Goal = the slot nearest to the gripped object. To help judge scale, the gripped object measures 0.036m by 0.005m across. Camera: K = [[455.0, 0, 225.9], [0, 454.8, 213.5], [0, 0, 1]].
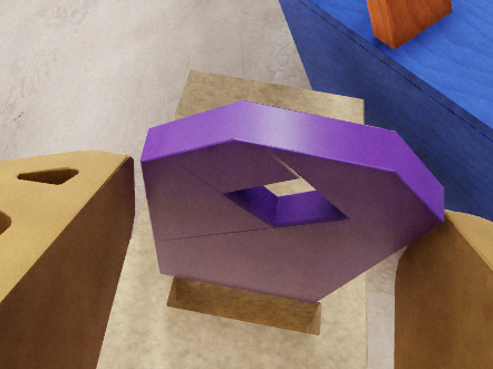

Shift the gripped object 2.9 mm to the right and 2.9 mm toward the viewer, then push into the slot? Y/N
No. That move goes the wrong way. Tilt the gripped object's rear end 4.4° to the left and 13.8° away from the viewer, pivoting on its leading end. Move the gripped object 2.9 mm to the right and 2.9 mm away from the viewer. Then push it straight in.
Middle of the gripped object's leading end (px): (239,278)
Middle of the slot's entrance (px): (245,304)
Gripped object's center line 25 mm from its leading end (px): (256,246)
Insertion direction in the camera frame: [-0.08, 0.58, 0.81]
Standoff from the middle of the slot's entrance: 18.7 mm
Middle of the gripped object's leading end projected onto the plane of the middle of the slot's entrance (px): (232,311)
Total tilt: 14.5°
